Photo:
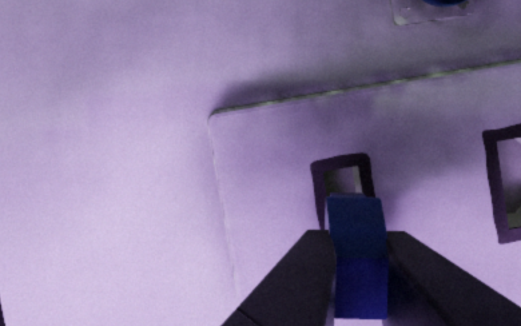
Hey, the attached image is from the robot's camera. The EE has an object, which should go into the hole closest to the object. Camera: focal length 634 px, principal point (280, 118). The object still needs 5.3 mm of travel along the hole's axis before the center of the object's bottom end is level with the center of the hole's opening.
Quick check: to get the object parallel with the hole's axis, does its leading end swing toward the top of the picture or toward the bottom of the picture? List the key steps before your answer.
Leading end at (346, 239)
20 mm back along its center line: (356, 275)
If it were straight, that would be at (363, 270)
The difference has a component of 4.3 px toward the bottom of the picture
At about 6.02 px/mm, that's 4.3 / 6.02 = 0.7 mm
Its tail end leans asin(0.7 / 20) = 2° that way, so its leading end points toward the top of the picture
Answer: Down
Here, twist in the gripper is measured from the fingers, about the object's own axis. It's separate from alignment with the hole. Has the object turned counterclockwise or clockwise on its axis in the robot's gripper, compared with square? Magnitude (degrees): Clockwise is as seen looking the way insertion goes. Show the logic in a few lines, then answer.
Across its leading end, its midline runs from (329, 239) to (363, 239)
Square in the fingers, that would run from (329, 239) to (363, 239)
So it's rolled about 0°
Answer: 0°
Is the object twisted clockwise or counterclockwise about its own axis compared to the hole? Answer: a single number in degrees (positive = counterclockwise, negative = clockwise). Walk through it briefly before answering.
Across its leading end, its midline runs from (329, 239) to (363, 239)
Matched to the hole, that would run from (329, 242) to (362, 236)
So it's rolled about 10° clockwise
Answer: -10
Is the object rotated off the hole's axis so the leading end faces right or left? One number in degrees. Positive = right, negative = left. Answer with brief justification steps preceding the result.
Leading end at (346, 239)
20 mm back along its center line: (356, 275)
If it were straight, that would be at (363, 270)
The difference has a component of 6.9 px left
At about 6.1 px/mm, that's 6.9 / 6.1 = 1.1 mm
Its tail end leans asin(1.1 / 20) = 3° that way, so its leading end points right
Answer: 3
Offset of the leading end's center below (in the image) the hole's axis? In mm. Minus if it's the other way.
3.6
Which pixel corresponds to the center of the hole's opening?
(348, 215)
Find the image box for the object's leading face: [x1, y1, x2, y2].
[328, 192, 364, 286]
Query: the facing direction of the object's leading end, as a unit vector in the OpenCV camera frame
[0.01, -0.10, 0.99]
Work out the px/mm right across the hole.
4.9
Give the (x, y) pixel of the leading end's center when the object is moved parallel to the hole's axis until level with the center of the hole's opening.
(342, 232)
